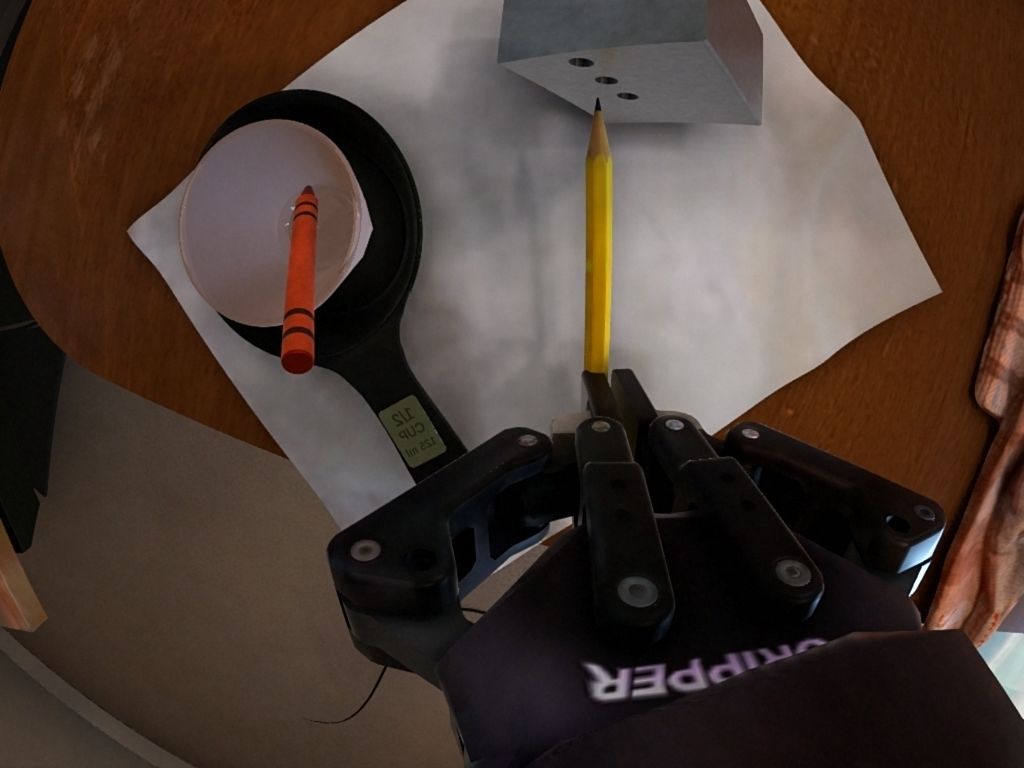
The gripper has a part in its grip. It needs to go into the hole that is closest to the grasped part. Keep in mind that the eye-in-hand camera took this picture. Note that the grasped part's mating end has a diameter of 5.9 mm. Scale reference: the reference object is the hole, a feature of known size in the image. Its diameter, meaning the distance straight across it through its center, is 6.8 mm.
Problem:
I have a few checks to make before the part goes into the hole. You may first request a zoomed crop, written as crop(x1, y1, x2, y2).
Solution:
crop(520, 40, 690, 210)
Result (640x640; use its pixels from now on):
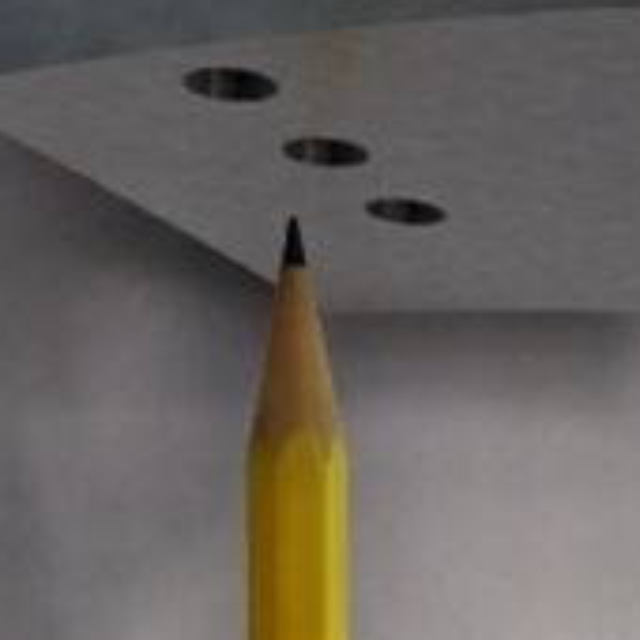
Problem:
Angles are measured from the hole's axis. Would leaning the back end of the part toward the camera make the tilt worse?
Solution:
No
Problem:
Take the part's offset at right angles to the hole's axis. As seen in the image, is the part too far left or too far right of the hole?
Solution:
Too far left
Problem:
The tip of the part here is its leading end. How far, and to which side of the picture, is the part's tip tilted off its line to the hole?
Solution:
5° to the left
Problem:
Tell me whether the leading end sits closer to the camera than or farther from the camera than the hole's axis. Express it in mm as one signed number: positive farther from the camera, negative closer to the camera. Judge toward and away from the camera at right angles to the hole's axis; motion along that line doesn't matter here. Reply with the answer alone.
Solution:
2.9
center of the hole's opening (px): (325, 152)
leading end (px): (292, 215)
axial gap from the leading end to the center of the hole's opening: 4.6 mm
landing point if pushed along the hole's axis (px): (297, 161)
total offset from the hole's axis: 3.6 mm
